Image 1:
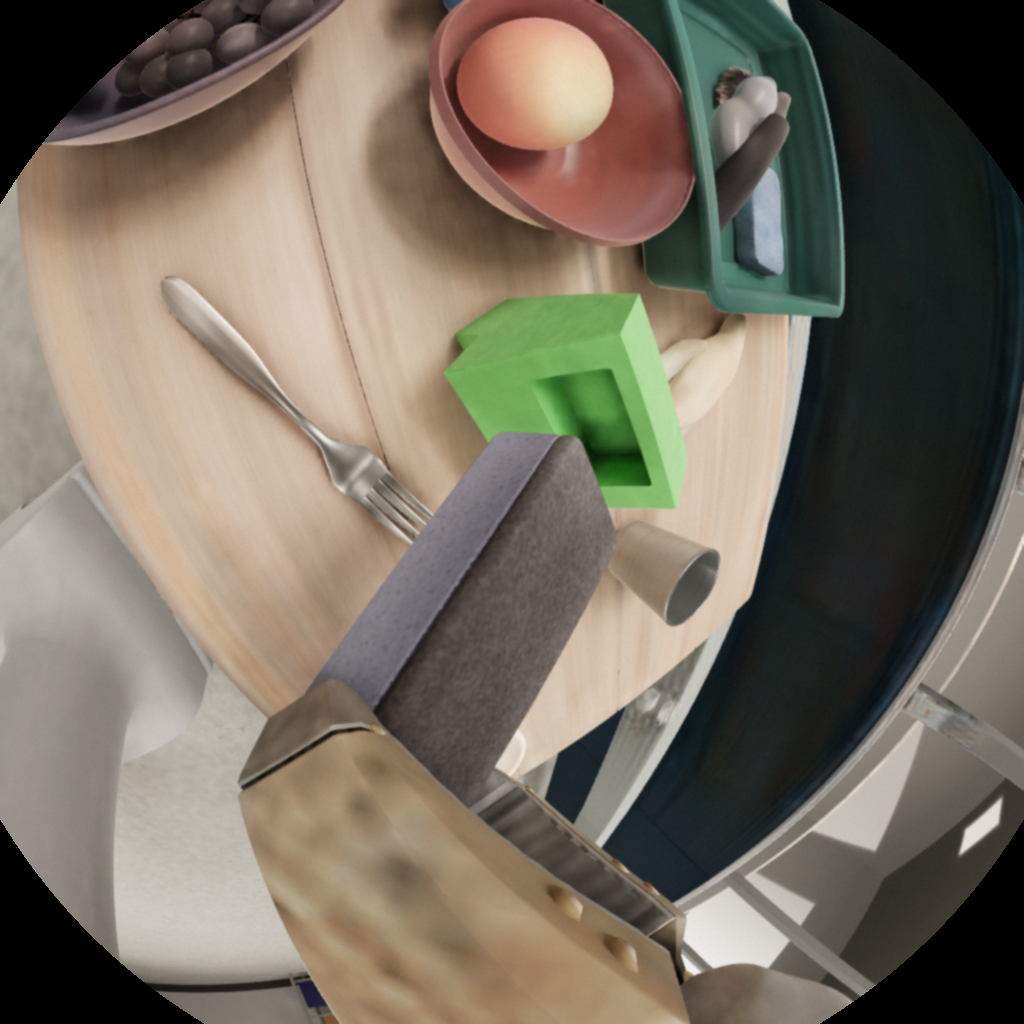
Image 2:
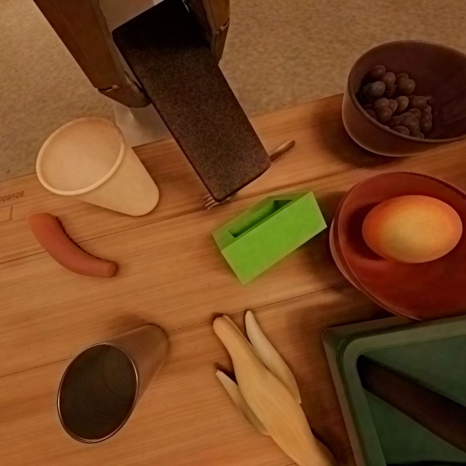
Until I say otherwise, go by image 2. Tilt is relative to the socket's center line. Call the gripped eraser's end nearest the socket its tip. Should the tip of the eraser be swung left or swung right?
It should be swung left.
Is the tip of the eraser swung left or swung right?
It's swung right.
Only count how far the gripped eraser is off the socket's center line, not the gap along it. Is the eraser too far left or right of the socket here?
right
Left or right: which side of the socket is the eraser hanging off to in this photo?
right
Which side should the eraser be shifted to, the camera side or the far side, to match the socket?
The camera side, 1.5 mm.
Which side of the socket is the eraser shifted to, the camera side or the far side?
The far side, 1.5 mm.
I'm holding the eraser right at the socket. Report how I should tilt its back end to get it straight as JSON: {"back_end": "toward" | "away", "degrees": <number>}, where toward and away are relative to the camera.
{"back_end": "toward", "degrees": 7}
